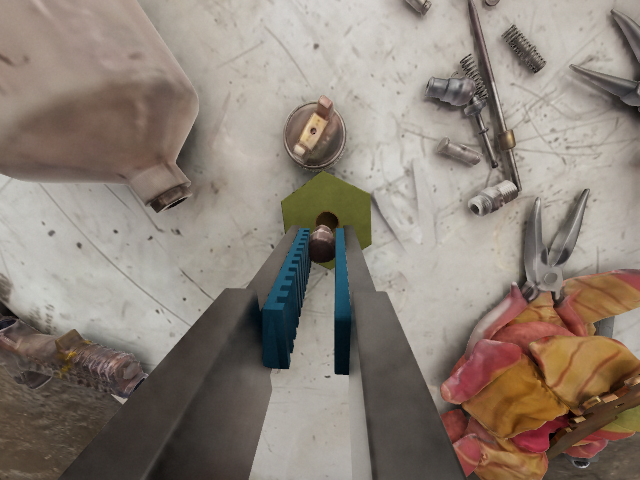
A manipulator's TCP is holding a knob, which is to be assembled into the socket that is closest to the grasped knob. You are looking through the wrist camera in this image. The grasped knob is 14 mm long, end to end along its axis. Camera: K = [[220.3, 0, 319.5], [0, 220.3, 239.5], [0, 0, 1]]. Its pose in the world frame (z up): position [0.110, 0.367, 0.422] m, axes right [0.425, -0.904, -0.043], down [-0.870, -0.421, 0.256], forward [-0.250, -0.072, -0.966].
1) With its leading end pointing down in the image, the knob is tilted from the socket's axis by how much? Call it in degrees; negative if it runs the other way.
-18
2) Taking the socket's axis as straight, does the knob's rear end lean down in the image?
Yes
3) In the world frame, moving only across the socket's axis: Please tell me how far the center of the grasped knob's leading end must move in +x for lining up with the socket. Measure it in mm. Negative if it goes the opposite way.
-1.0
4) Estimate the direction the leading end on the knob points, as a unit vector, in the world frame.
[0.29, 0.12, -0.95]
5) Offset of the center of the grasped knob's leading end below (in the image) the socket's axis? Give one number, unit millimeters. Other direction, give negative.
-1.8
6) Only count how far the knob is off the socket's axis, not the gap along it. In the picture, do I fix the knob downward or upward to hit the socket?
Fix it downward in the picture.
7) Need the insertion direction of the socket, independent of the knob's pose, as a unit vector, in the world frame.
[0.00, 0.00, -1.00]
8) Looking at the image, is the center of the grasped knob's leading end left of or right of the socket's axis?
Left
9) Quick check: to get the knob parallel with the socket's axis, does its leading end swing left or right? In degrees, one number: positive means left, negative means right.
1
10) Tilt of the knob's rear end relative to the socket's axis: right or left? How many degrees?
Left, 1 deg
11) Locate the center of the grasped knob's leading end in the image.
[322, 232]
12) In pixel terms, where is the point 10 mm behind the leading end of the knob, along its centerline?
[321, 245]
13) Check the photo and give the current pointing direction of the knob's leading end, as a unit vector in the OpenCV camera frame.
[0.06, -0.54, 0.84]
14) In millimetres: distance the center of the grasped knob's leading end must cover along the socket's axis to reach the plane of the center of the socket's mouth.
Unclear when looking along the axis: roughly 22 to 35 mm. A side view would settle it.
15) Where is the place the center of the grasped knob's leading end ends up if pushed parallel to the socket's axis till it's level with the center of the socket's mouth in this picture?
[324, 220]
